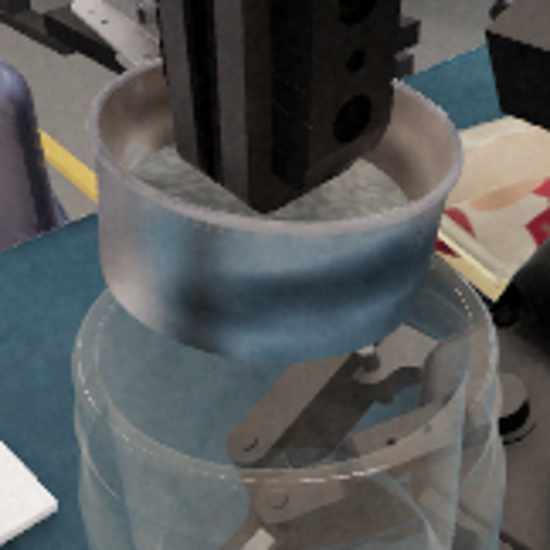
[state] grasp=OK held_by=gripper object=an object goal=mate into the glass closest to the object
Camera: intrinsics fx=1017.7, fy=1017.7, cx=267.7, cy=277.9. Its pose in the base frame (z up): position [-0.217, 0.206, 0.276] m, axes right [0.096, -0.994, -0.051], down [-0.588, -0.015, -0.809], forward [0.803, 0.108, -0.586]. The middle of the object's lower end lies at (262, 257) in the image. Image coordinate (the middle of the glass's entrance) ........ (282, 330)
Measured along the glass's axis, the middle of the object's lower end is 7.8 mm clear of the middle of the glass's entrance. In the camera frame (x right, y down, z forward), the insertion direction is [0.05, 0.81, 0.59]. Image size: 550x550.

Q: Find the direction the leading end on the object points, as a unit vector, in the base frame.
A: [-0.01, 0.14, -0.99]
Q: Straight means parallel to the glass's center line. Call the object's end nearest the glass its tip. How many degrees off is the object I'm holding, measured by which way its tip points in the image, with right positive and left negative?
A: -8.3°
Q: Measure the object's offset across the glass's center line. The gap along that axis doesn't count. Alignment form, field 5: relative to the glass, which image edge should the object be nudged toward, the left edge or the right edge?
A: Right edge
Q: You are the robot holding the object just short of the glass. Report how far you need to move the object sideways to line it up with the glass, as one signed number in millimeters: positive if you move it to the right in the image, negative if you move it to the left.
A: +2 mm
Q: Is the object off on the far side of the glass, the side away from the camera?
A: Yes
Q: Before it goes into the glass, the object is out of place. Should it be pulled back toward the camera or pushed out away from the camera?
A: Pulled back
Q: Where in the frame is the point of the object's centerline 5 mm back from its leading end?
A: (266, 229)
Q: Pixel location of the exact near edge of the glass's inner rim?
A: (292, 468)
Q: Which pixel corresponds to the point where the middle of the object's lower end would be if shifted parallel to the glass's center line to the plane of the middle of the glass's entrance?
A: (265, 299)
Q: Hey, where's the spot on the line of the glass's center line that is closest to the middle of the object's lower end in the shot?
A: (280, 287)
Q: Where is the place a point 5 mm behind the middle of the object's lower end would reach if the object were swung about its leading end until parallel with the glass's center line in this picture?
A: (261, 229)
